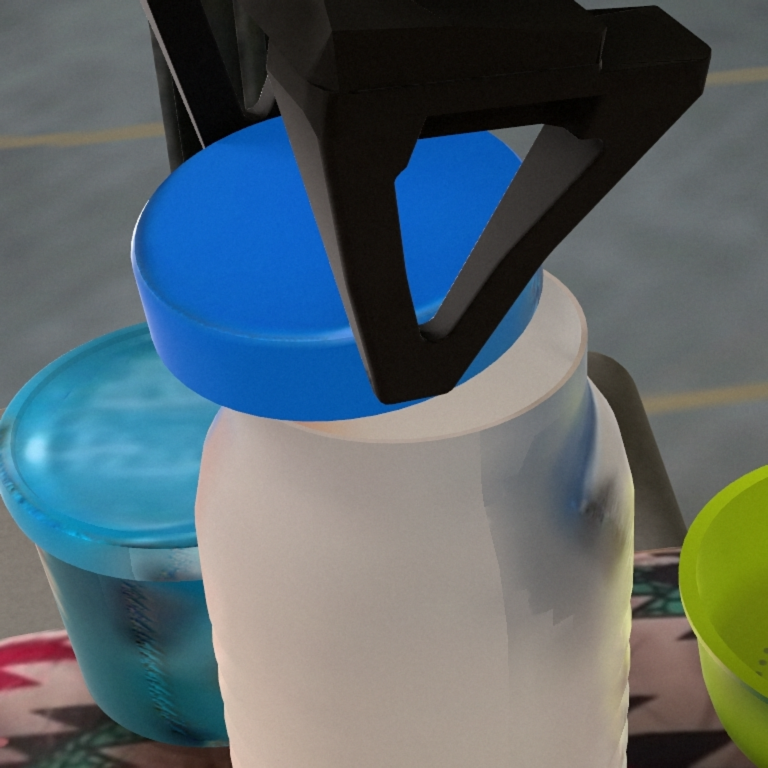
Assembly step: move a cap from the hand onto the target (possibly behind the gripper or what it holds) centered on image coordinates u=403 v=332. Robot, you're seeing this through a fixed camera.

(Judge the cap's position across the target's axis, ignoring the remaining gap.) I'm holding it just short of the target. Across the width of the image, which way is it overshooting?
To the left.
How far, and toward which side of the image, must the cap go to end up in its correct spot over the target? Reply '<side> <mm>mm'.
right 10.9mm
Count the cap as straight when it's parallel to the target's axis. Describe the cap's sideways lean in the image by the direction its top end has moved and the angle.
Left, 4°
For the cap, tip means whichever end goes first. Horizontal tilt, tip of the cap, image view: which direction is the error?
Right
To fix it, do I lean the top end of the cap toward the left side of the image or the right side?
Right side
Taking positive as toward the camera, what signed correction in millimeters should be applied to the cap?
+5.5 mm
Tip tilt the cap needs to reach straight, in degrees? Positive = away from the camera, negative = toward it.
-6°
